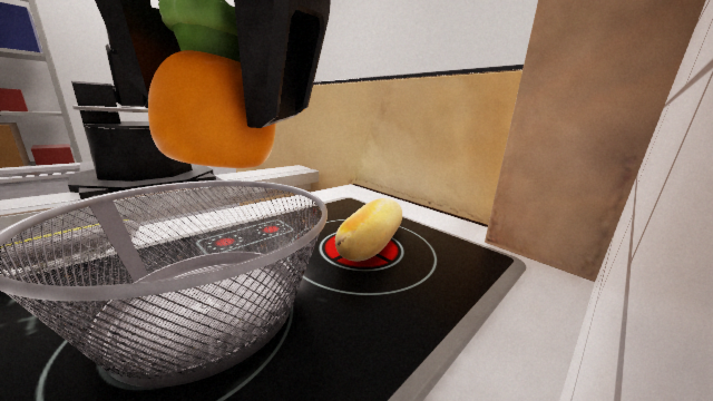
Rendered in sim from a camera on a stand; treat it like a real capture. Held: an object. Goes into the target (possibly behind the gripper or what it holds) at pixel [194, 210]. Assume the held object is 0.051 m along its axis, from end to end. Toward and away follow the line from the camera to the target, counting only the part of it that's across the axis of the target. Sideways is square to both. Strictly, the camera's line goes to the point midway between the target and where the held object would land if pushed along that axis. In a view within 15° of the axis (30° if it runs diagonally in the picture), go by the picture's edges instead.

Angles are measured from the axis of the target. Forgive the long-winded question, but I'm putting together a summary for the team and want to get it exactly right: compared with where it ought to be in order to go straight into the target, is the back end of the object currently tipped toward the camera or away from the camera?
Away

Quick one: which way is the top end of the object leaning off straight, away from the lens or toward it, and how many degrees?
Away from the lens, 2°

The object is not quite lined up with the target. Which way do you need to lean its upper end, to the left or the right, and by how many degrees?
To the left, 9°

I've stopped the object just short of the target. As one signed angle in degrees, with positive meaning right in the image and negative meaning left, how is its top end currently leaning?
9°

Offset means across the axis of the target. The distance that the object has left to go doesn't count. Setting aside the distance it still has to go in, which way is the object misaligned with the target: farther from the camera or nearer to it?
Nearer

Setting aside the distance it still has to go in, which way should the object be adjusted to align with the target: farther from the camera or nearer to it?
Farther

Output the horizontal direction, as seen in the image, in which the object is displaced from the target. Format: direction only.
right

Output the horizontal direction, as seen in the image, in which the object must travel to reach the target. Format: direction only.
left

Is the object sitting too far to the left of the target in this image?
No
